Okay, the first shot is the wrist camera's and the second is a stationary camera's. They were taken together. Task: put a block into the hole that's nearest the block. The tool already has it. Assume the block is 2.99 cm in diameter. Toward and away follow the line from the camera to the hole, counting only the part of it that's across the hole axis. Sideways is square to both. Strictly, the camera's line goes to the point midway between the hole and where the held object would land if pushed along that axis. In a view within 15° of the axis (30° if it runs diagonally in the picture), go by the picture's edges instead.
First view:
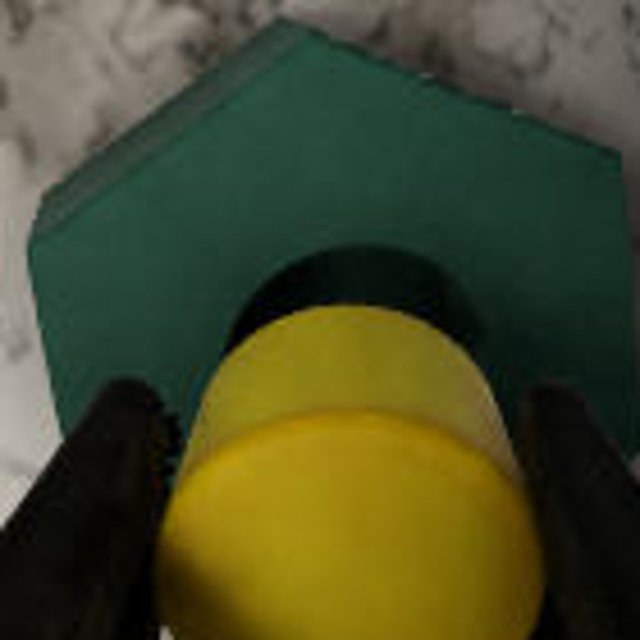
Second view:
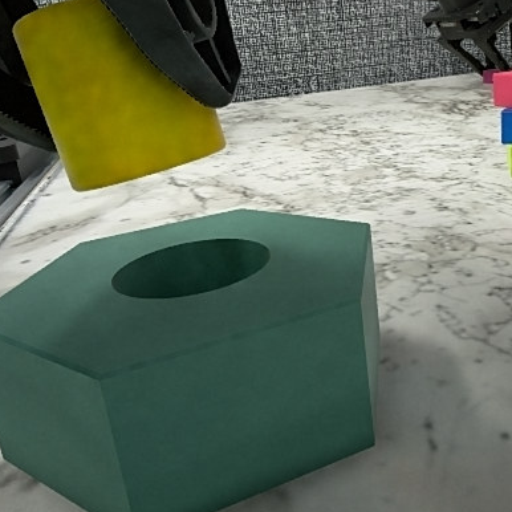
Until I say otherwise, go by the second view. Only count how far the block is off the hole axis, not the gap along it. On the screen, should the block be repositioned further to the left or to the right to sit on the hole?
It should be repositioned further to the right.
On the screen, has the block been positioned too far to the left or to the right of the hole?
It has been positioned too far to the left.
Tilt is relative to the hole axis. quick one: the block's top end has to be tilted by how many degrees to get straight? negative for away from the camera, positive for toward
+7°
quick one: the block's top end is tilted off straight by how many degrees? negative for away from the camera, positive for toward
-7°
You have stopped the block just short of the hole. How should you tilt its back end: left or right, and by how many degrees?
Right, 8°
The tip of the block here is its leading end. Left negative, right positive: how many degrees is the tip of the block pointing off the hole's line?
8°
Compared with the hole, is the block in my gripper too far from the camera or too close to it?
It's too far from the camera.
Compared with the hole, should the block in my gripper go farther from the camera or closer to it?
It should go closer to the camera.
